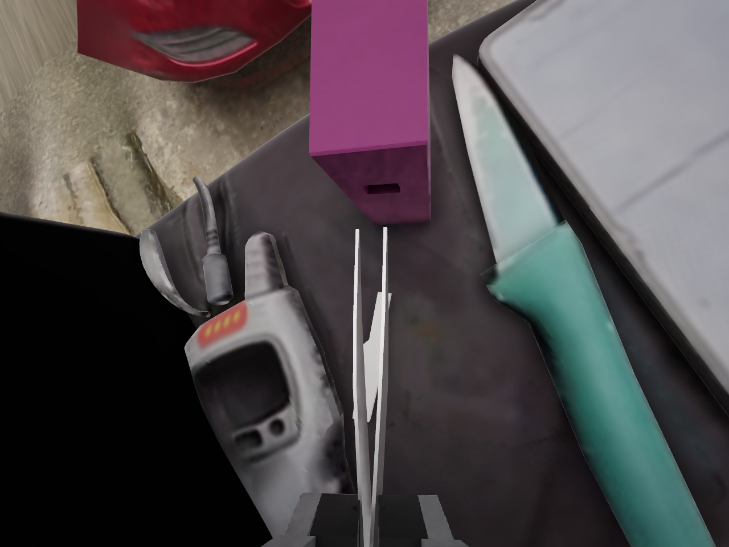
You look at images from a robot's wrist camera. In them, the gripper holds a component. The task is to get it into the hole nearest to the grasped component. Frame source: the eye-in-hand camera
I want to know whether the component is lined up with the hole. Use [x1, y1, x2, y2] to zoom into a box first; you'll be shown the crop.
[260, 140, 450, 330]
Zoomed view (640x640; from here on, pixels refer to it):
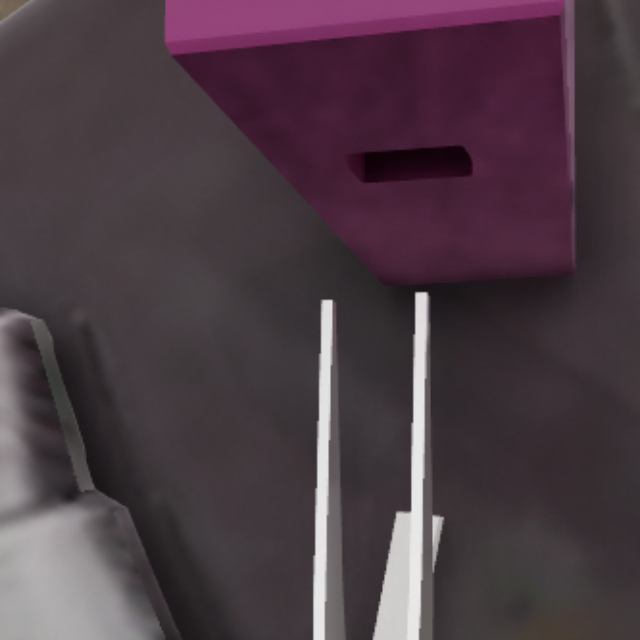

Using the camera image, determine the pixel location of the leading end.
x=375, y=298

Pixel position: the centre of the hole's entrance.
x=410, y=165

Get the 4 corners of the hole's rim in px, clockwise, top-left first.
x=339, y=154, x=466, y=144, x=476, y=175, x=360, y=183

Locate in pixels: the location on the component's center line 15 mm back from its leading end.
x=375, y=476

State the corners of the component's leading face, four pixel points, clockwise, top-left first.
x=321, y=299, x=426, y=291, x=429, y=296, x=326, y=304

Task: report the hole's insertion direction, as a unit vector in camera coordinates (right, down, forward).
[0.01, -1.00, 0.05]

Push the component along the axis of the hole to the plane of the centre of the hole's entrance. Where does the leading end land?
x=375, y=173

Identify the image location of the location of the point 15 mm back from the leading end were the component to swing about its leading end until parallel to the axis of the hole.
x=374, y=478

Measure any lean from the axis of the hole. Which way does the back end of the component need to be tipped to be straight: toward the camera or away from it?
The back end needs to be tipped away from the camera.

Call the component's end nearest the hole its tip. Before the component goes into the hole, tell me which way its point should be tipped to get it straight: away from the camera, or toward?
Toward

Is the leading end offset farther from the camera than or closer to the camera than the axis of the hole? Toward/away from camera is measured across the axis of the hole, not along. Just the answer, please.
Farther

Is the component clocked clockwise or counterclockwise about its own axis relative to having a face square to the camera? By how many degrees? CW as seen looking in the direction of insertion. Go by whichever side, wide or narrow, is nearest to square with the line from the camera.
14° counterclockwise

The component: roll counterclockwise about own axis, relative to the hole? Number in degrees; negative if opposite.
2

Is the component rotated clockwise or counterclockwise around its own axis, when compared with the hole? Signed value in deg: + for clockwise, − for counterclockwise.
-2
